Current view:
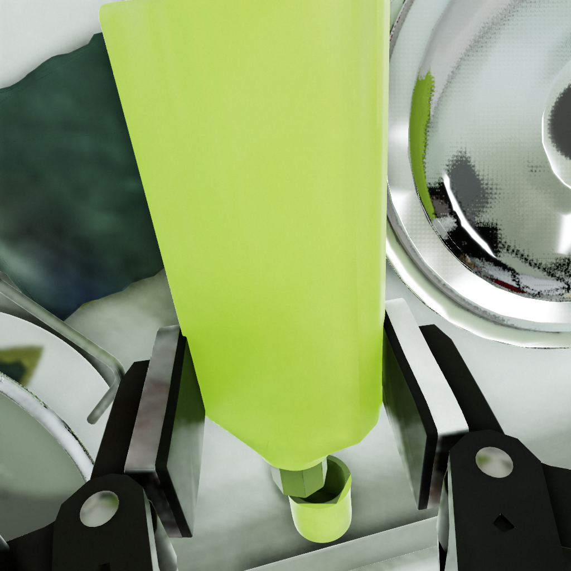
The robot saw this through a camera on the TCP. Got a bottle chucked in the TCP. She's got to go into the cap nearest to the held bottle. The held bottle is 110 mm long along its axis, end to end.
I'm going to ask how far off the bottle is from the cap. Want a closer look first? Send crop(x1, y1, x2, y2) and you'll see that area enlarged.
crop(150, 231, 490, 571)
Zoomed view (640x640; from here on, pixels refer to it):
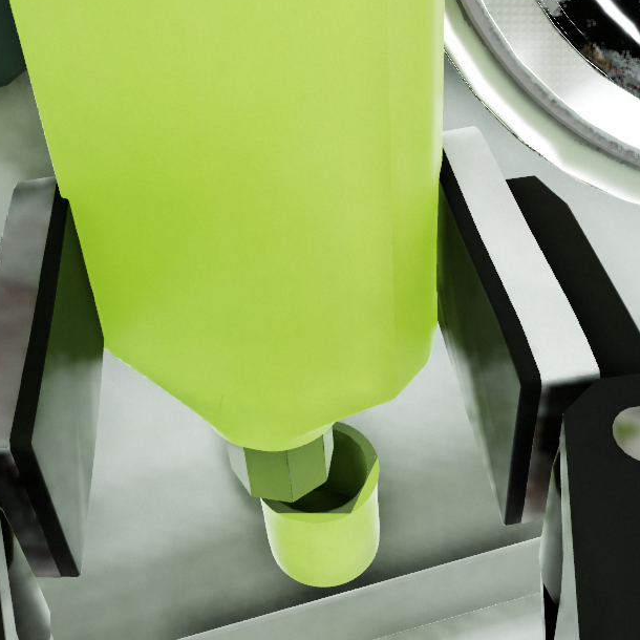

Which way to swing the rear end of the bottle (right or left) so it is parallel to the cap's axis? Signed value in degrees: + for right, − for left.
-1

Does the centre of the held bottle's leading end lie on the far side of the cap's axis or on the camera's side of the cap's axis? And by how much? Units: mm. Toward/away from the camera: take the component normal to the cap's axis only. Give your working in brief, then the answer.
Leading end at (282, 456), cap at (315, 468)
Gap along the axis ≈ 13.4 mm
Pushed straight in, it lands at (291, 519)
Its miss has a component of 47.4 px towards the camera
Scale that way ≈ 5.59 px/mm
Offset = 47.4 / 5.59 = 8.5 mm
Answer: Camera's side, 8.5 mm

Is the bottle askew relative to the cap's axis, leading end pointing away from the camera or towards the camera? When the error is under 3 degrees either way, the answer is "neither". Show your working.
If it were straight, the bottle would be seen about 41° from end-on
It's seen about 37° from end-on
Its rear end leans 41 - 37 = 4° towards the camera, so its leading end points away from the camera
Answer: Away

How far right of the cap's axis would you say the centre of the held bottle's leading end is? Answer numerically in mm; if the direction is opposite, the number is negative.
-4.7

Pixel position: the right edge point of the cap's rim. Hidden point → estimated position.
(367, 461)

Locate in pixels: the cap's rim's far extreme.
(309, 427)

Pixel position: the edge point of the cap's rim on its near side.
(322, 513)

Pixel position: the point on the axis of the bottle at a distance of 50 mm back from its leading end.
(247, 172)

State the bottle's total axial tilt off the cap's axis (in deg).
4 degrees
